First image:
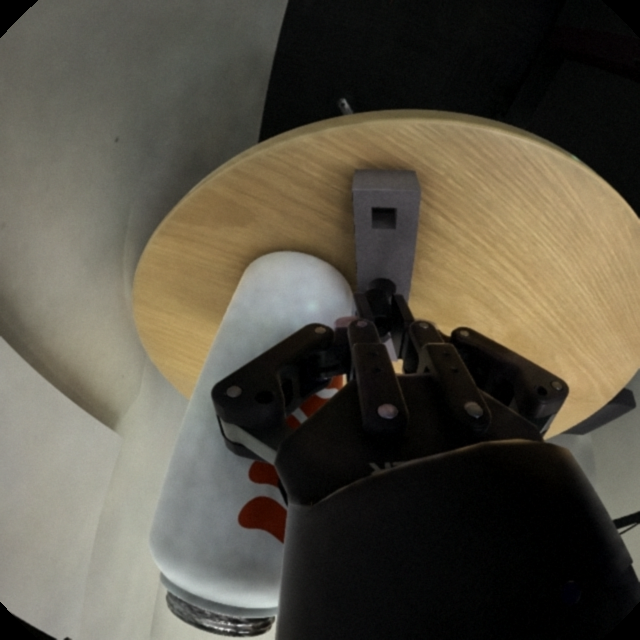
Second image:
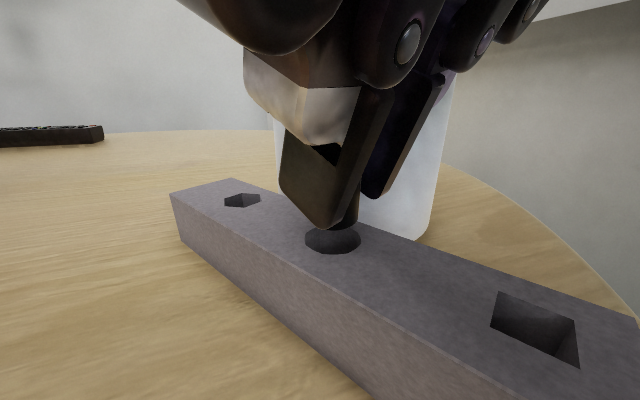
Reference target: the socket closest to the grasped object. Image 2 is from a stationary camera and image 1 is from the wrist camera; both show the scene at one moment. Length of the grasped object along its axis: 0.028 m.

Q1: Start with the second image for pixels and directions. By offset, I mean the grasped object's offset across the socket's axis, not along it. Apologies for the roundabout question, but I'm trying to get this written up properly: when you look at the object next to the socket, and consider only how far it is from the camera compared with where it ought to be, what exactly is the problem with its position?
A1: It's too far from the camera

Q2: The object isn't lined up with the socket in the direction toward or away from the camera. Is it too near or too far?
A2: Too far

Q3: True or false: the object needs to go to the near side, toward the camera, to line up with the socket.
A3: True

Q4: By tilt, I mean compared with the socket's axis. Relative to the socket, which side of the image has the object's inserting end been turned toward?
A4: Right

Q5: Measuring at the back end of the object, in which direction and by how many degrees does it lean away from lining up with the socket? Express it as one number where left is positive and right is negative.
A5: +3.9°

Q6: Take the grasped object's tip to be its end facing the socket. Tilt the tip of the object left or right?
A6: Left

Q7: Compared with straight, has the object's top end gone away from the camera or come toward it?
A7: Toward

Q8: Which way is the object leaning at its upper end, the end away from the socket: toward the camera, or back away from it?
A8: Toward the camera
